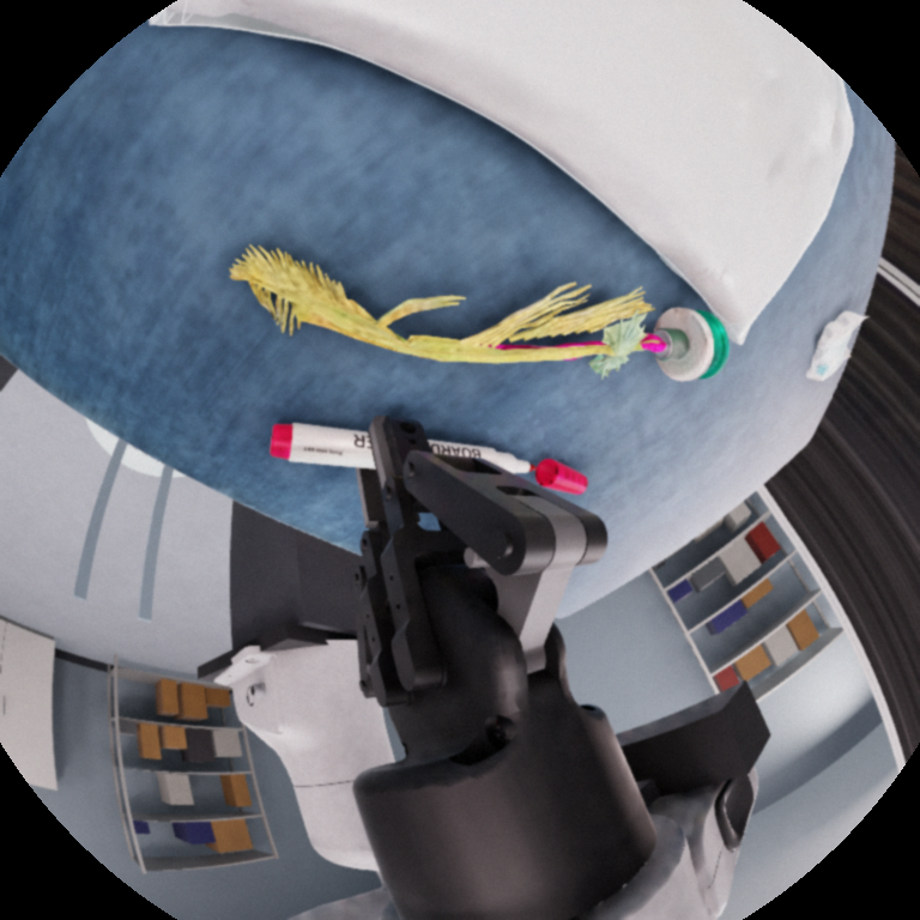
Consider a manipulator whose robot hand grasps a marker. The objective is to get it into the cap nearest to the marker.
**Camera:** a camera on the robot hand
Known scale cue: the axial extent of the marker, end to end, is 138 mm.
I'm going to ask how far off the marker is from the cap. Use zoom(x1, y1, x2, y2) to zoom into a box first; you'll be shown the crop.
zoom(470, 410, 590, 530)
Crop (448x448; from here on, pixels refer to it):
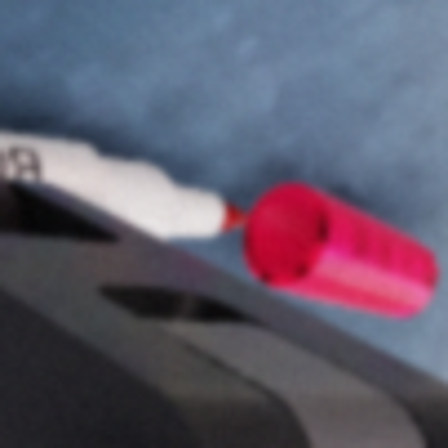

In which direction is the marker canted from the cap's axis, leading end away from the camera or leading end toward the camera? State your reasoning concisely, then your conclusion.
Leading end at (244,218)
20 mm back along its center line: (142,207)
If it were straight, that would be at (161,187)
The difference has a component of 13.1 px away from the camera
At about 5.14 px/mm, that's 13.1 / 5.14 = 2.5 mm
Its back end leans asin(2.5 / 20) = 7° that way, so its leading end points toward the camera
Answer: toward

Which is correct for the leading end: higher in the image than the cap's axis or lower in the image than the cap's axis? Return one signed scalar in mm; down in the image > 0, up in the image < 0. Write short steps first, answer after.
Leading end at (244,218), cap at (284,234)
Gap along the axis ≈ 11.4 mm
Pushed straight in, it lands at (287,234)
Its miss has a component of 1.7 px up in the image
Scale that way ≈ 6.39 px/mm
Offset = 1.7 / 6.39 = 0.3 mm
Answer: -0.3

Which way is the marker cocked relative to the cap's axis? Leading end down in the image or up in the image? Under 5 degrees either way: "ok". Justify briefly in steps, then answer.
Leading end at (244,218)
20 mm back along its center line: (142,207)
If it were straight, that would be at (161,187)
The difference has a component of 24.9 px down in the image
At about 7.1 px/mm, that's 24.9 / 7.1 = 3.5 mm
Its back end leans asin(3.5 / 20) = 10° that way, so its leading end points up in the image
Answer: up

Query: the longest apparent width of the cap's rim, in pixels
82

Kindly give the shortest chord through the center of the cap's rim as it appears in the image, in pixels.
64

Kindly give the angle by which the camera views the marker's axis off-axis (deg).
47

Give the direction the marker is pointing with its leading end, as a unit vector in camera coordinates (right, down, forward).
[0.85, 0.09, 0.51]

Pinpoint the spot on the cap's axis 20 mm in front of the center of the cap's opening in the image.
(207,206)
